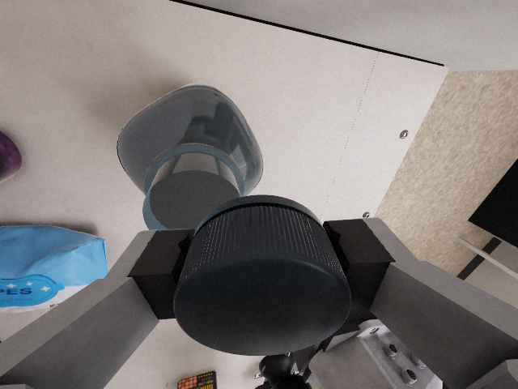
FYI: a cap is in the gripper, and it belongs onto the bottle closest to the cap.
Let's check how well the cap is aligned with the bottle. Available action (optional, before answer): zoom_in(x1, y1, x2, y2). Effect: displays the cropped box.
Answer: zoom_in(80, 80, 360, 360)
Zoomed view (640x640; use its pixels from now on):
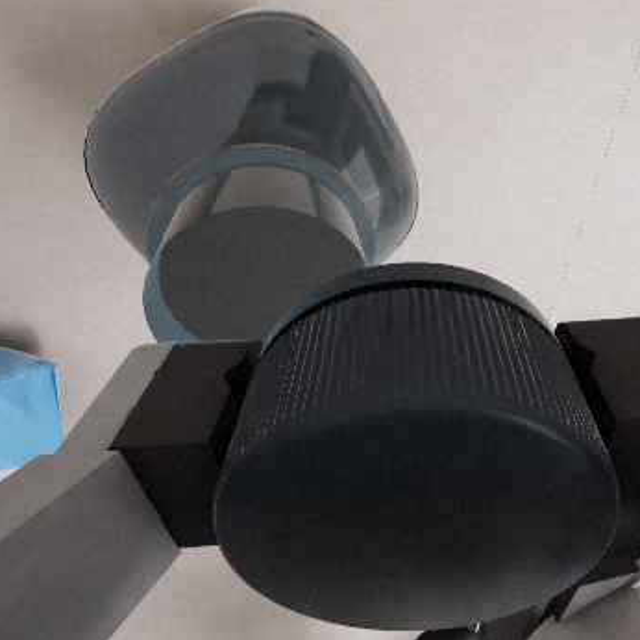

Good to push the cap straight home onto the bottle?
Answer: Not yet. Tilt the cap's back end 12° right, pivoting on its leading end. Move the cap 17.7 mm left and 4.7 mm toward the camera. Then slide it straight on.
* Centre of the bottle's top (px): [266, 307]
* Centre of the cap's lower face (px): [411, 391]
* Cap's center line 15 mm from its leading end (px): [416, 504]
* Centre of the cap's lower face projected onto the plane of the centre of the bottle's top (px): [384, 311]
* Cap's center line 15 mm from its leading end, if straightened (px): [448, 501]
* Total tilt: 12°
